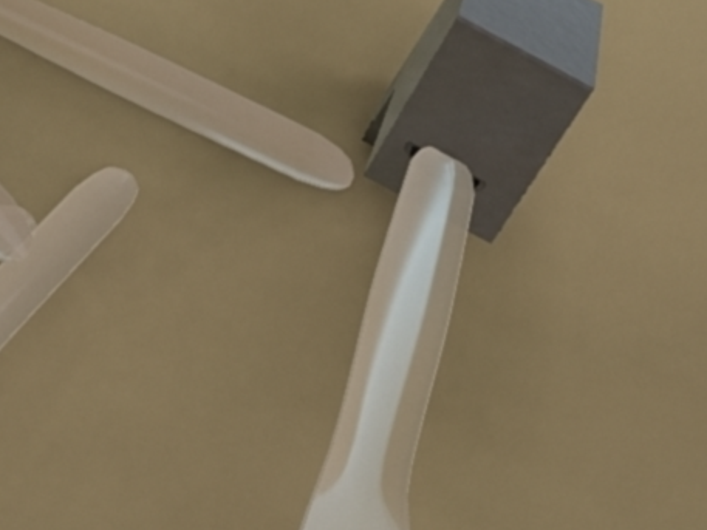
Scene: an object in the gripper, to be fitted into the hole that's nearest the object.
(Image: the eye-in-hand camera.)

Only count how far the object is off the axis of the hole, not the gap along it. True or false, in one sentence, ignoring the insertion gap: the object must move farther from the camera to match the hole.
True, it must move farther from the camera.
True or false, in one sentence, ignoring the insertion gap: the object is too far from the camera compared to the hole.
False, it is not too far from the camera.
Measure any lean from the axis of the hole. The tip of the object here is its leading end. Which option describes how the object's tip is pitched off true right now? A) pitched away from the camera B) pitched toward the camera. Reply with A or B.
A
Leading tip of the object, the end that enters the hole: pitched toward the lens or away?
Away
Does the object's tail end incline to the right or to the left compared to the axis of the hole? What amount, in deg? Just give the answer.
right, 1°
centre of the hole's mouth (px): [441, 171]
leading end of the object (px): [445, 155]
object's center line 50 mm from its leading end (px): [408, 313]
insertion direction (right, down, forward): [0.19, -0.42, 0.89]
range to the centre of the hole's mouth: 26.4 cm
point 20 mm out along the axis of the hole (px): [424, 232]
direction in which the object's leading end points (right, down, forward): [0.17, -0.39, 0.91]
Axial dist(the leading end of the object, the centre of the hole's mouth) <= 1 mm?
yes
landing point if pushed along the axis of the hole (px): [446, 154]
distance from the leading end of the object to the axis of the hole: 3.5 mm
